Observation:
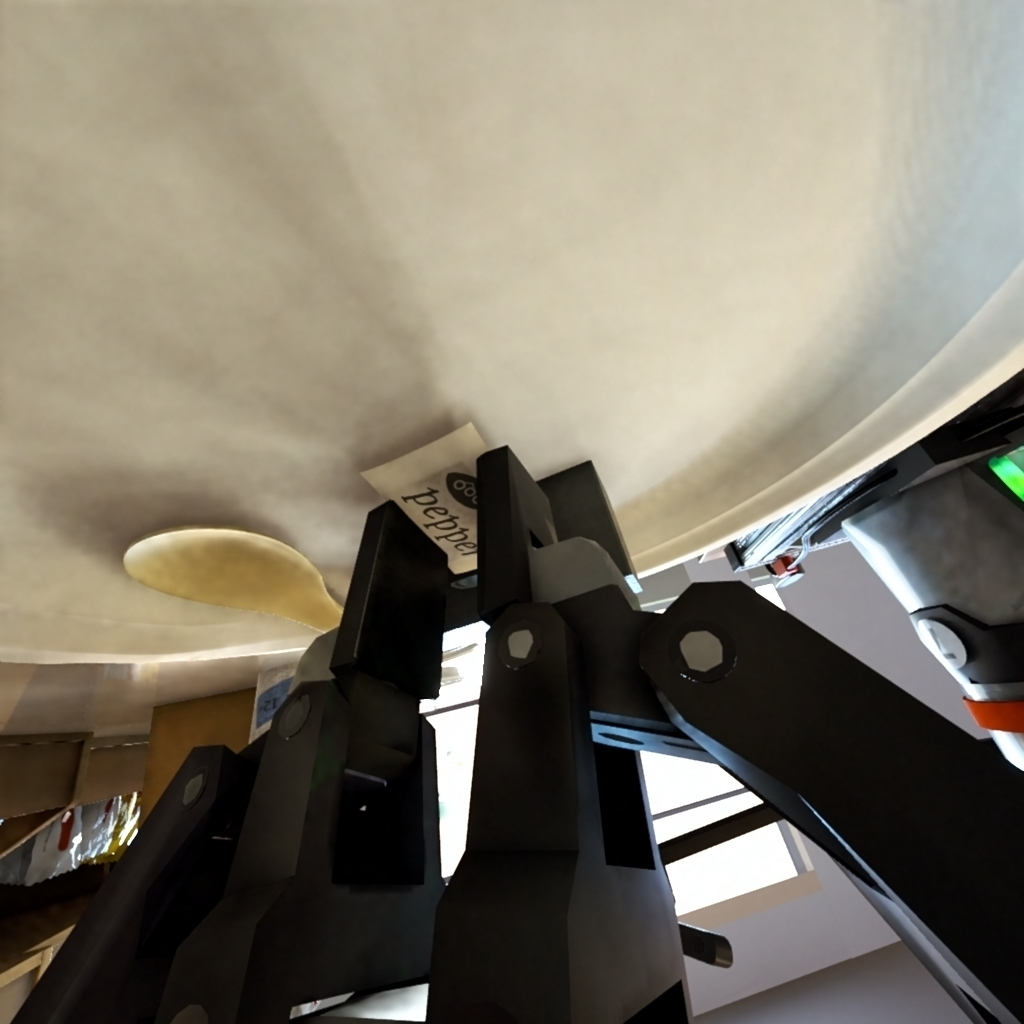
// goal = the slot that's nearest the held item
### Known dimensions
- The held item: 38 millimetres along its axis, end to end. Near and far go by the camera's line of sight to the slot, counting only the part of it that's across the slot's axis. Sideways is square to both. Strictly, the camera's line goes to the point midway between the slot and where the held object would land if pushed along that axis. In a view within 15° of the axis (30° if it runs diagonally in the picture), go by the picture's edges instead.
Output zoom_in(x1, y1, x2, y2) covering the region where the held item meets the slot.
zoom_in(360, 400, 600, 640)
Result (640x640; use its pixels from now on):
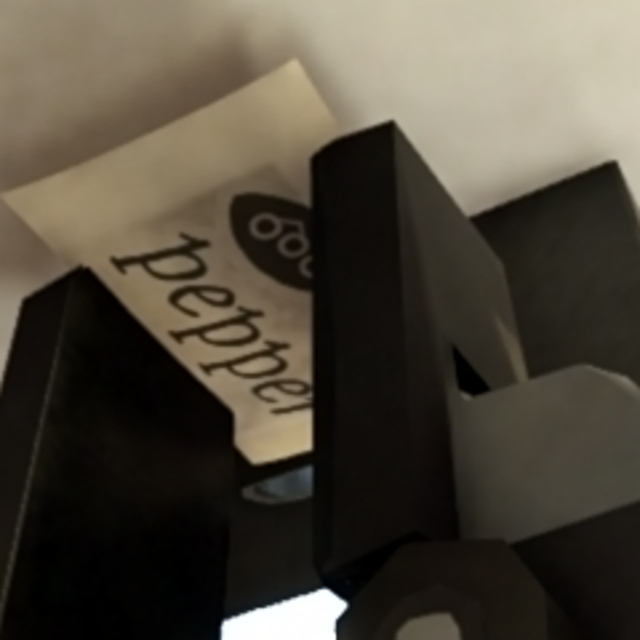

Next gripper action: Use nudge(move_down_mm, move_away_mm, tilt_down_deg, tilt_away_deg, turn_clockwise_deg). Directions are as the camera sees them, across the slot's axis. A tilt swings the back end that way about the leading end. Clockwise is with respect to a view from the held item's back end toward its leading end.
nudge(3.2, 2.6, 17, -17, 0)

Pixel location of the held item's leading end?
x=371, y=426

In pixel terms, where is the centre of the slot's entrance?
x=369, y=460

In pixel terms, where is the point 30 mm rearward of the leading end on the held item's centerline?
x=198, y=209

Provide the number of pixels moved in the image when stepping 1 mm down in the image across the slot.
9.8

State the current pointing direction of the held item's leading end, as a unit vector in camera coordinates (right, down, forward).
[0.44, 0.64, 0.63]

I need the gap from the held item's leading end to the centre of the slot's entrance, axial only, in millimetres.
8 mm

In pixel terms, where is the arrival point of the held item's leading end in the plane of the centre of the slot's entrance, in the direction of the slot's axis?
x=403, y=443
